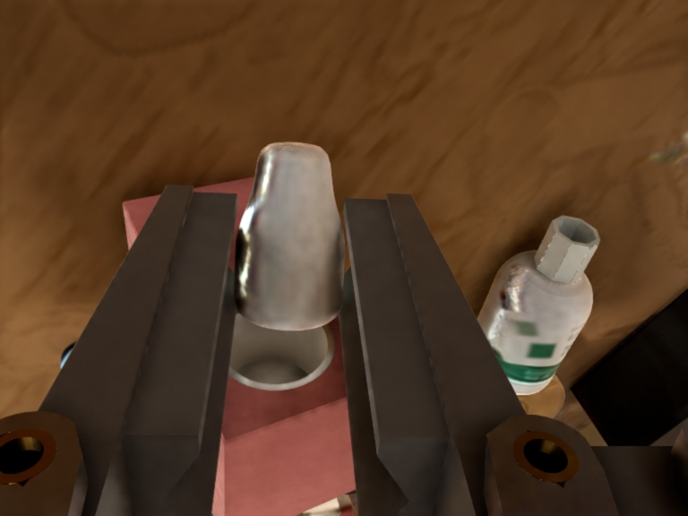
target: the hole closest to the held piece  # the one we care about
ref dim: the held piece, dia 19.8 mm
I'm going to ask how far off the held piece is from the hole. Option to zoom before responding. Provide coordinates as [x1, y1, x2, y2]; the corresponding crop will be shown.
[50, 90, 430, 470]
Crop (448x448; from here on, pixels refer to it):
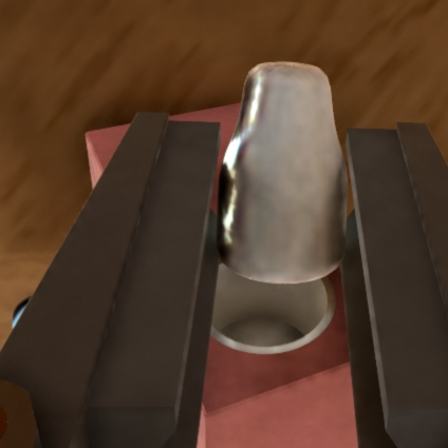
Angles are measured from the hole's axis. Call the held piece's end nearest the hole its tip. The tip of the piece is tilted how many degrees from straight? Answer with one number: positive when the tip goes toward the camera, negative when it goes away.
+22°
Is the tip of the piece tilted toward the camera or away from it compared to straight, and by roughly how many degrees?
Toward the camera, 22°
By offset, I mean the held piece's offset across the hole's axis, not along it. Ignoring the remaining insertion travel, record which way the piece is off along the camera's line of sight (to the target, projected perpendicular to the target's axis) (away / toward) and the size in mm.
Toward, 1.4 mm
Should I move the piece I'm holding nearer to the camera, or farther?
I should move it farther.
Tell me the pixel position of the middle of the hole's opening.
(264, 296)
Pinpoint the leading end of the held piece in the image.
(280, 260)
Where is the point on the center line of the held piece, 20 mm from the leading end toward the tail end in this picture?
(288, 135)
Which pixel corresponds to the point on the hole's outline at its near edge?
(260, 347)
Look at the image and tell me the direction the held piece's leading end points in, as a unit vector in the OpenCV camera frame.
[-0.08, 0.94, 0.33]
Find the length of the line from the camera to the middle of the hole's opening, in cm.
12.8 cm
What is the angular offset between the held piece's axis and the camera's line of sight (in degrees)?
65
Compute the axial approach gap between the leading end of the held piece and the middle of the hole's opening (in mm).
10.5
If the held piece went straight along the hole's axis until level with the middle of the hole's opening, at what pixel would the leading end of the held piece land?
(276, 303)
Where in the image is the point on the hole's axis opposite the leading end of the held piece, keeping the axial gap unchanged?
(268, 252)
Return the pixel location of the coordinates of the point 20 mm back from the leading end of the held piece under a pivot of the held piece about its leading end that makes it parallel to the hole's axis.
(289, 160)
